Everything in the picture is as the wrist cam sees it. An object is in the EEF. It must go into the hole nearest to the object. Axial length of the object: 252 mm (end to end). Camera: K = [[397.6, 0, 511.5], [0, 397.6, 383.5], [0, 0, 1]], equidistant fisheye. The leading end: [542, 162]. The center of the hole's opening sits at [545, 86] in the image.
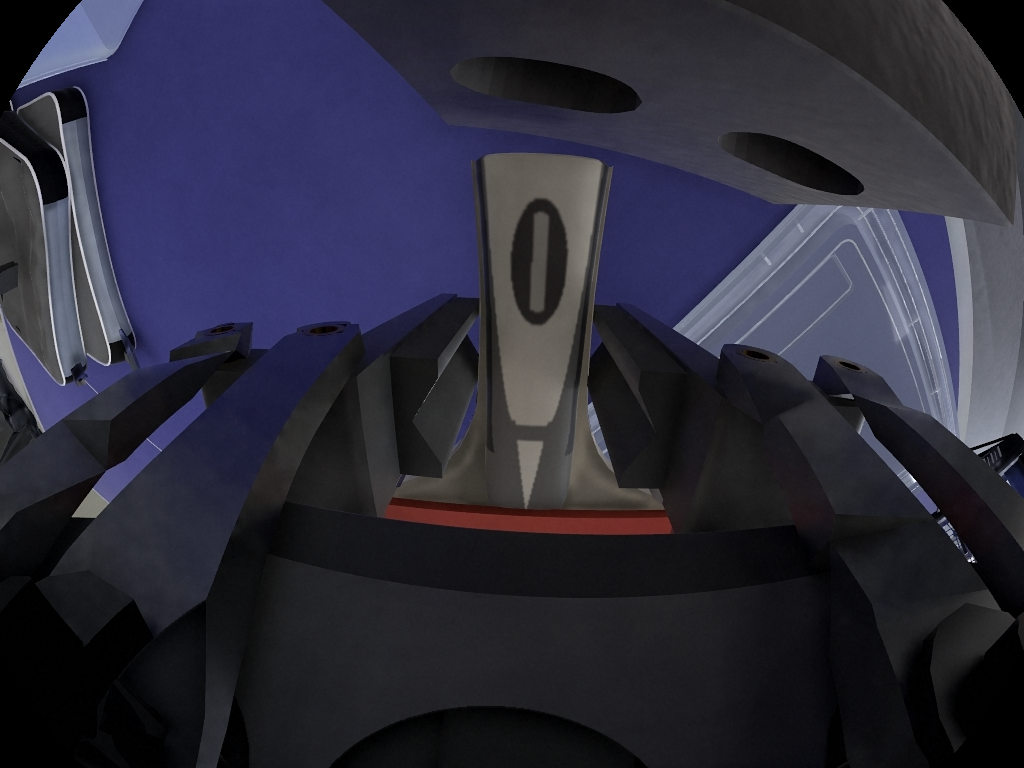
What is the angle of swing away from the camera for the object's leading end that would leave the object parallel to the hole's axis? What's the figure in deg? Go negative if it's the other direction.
-2.0

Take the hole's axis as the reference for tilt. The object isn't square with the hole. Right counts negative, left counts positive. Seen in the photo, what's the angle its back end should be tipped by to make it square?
7.6°

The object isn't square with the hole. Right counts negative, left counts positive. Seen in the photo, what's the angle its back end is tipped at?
-7.6°

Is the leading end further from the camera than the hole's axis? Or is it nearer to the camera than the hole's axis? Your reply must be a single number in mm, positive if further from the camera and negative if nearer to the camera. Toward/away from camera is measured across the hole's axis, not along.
19.7

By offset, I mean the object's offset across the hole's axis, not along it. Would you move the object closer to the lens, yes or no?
Yes

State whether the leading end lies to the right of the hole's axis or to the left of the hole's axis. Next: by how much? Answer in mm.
Right, 2.2 mm

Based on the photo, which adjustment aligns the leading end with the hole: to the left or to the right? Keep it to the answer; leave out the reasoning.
Left

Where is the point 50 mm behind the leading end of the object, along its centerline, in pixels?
[534, 351]

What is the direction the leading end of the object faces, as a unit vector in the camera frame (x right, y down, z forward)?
[0.03, -0.93, -0.36]

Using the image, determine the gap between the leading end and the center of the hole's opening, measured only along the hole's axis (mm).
13.8 mm

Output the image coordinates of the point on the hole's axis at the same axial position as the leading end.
[534, 146]

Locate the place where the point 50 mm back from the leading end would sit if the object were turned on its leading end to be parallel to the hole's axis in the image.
[510, 347]

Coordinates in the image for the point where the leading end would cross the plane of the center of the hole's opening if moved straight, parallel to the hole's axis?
[550, 112]
